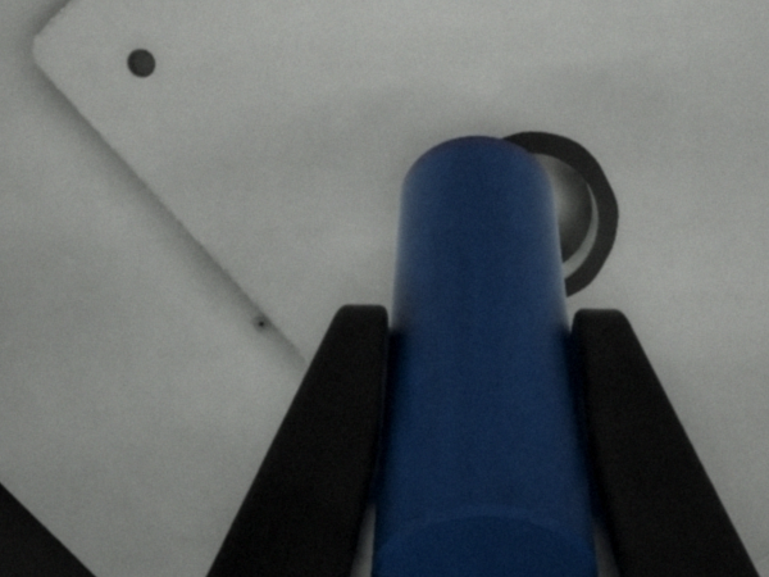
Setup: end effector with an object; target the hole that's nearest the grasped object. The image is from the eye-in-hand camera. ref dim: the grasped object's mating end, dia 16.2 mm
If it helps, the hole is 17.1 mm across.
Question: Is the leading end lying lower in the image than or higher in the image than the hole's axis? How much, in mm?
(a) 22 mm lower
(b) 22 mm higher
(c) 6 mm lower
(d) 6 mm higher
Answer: d
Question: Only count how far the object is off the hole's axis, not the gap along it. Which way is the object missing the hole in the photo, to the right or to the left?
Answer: It's missing it to the left.
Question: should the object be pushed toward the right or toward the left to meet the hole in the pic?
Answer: toward the right
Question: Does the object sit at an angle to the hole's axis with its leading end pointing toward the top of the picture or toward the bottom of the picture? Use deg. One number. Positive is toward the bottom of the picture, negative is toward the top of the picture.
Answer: -23
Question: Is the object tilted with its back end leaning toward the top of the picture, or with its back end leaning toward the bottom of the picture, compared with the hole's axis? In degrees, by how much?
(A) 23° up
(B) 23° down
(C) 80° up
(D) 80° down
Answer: B
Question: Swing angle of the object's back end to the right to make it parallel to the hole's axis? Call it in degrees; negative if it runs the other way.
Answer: 0
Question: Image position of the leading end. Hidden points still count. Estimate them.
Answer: [477, 200]
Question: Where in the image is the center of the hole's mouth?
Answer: [529, 222]
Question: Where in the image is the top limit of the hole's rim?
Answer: [530, 152]
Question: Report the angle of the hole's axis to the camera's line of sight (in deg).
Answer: 11°
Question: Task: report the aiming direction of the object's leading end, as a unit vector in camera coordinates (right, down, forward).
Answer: [-0.01, -0.62, 0.79]
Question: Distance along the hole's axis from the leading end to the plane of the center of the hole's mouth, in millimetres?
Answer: Hard to tell when looking along the axis: probably 15 to 30 mm. A look from the side would settle it.
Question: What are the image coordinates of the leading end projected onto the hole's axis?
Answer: [540, 258]
